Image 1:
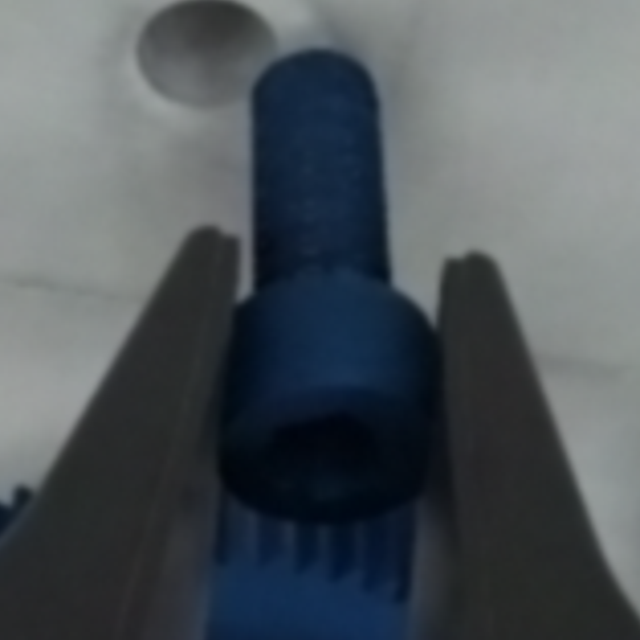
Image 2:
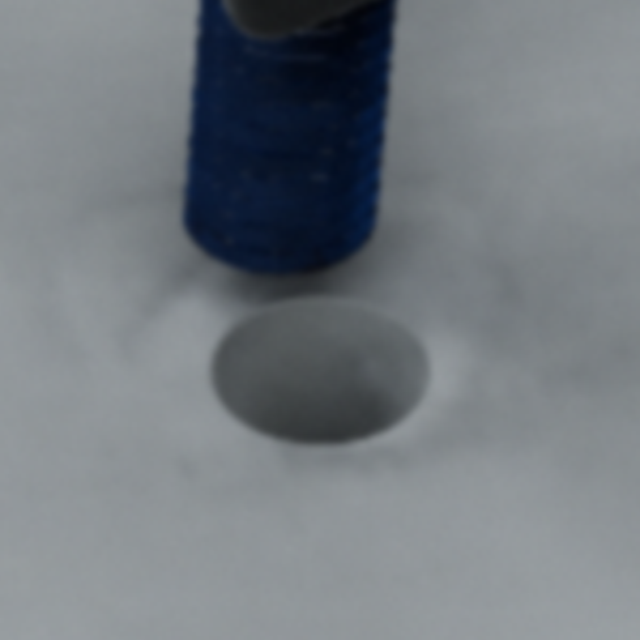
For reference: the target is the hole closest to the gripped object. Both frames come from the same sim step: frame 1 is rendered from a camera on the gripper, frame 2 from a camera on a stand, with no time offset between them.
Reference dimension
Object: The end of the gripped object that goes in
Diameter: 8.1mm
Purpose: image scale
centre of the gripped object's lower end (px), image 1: (315, 97)
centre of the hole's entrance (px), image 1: (208, 55)
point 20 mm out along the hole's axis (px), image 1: (202, 276)
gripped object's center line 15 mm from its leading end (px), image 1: (322, 275)
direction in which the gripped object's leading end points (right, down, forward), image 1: [-0.07, -0.69, 0.72]
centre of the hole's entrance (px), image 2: (320, 368)
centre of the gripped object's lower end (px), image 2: (279, 217)
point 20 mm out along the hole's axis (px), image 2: (321, 1)
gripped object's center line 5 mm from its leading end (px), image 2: (287, 124)
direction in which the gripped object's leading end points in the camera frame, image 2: [-0.05, 0.78, 0.62]
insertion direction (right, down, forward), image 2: [0.01, 0.76, 0.65]
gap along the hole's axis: 2 mm
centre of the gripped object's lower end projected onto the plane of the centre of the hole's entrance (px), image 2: (279, 261)
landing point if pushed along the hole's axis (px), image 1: (314, 73)
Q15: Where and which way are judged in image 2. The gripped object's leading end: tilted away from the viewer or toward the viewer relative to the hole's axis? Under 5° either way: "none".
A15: none
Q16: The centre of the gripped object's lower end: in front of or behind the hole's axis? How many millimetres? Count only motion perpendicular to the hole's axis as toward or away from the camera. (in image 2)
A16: 7 mm behind
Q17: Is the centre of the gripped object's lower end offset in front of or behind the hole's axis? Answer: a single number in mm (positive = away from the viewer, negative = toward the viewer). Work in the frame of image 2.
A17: 7
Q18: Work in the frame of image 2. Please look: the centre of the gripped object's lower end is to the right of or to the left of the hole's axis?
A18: left
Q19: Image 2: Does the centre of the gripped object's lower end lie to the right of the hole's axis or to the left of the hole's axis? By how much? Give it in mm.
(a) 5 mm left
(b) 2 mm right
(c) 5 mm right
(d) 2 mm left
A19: d
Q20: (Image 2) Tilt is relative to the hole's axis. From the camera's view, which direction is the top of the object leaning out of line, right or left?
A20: Right
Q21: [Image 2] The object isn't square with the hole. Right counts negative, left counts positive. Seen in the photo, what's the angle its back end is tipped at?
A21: -4°
